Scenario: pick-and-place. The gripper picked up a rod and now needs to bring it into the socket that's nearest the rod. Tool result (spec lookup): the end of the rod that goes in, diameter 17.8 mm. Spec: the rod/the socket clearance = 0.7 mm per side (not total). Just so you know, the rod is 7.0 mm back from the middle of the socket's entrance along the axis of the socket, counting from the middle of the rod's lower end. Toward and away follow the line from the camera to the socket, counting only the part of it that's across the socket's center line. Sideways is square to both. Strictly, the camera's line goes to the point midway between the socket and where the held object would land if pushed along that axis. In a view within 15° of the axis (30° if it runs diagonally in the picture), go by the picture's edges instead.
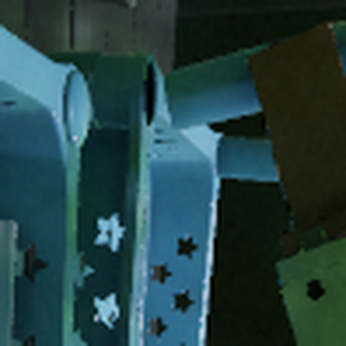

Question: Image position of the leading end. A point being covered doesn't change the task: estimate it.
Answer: (167, 103)
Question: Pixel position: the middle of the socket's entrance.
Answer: (150, 93)
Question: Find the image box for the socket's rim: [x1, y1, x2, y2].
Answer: [143, 59, 156, 125]
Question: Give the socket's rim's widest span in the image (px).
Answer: 66 px
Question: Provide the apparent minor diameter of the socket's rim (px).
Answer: 13 px
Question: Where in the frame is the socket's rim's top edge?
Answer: (151, 59)
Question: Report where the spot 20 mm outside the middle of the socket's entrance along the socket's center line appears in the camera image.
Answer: (207, 95)
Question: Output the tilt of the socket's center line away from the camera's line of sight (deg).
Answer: 77°
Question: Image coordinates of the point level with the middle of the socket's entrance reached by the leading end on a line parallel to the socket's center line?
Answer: (147, 102)
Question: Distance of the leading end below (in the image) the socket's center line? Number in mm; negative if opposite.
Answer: 2.8
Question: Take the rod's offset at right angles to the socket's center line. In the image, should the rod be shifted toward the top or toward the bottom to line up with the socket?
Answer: Toward the top
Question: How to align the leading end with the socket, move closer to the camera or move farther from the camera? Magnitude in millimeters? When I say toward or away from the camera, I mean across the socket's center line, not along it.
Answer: Unclear from this view: somewhere between 9.0 mm closer and 13.0 mm farther. A closer look or another angle would help.
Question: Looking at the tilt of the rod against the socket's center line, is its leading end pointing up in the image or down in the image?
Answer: Down
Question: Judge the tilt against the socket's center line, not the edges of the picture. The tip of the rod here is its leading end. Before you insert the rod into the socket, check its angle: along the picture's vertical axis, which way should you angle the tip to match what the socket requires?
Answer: Up
